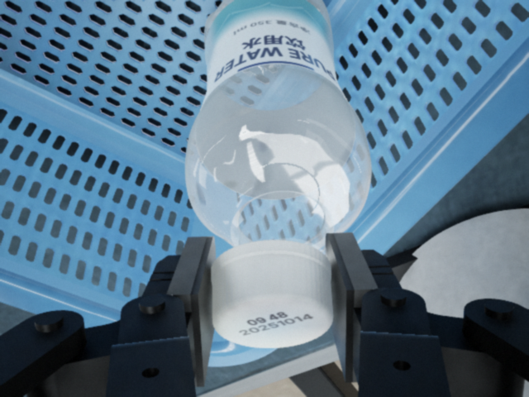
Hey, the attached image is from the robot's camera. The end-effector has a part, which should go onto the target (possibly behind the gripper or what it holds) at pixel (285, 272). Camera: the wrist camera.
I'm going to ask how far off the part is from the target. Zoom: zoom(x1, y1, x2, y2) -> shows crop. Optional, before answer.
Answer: zoom(170, 197, 370, 397)
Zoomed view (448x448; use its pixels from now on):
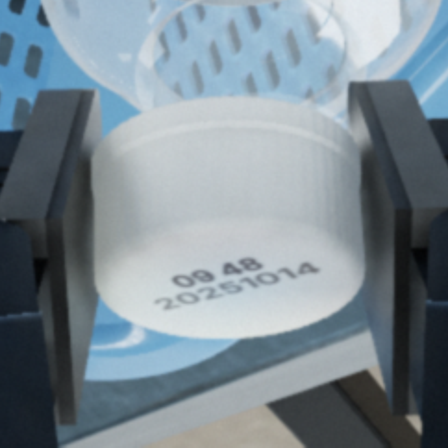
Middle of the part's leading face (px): (225, 166)
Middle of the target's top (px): (257, 168)
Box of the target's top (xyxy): [154, 92, 361, 237]
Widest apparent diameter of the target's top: 208 px
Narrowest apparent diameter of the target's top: 145 px
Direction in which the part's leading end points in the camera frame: [-0.03, -0.81, 0.59]
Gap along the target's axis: 5.7 mm
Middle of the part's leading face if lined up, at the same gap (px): (260, 204)
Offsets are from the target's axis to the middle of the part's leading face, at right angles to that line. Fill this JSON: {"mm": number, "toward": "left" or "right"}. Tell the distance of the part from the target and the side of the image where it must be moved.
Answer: {"mm": 3.7, "toward": "right"}
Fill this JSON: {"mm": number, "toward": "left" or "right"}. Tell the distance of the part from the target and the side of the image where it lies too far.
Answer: {"mm": 3.7, "toward": "left"}
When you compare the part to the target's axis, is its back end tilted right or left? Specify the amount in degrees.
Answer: Left, 1°
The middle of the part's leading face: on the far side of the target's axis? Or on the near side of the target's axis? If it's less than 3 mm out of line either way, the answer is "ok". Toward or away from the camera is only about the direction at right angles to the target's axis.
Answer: Near side
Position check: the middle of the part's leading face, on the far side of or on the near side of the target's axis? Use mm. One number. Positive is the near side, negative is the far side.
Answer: 6.5
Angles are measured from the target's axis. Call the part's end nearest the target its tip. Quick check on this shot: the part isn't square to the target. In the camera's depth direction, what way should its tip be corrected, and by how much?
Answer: Away from the camera, 15°
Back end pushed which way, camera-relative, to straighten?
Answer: Toward the camera.
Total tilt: 15°
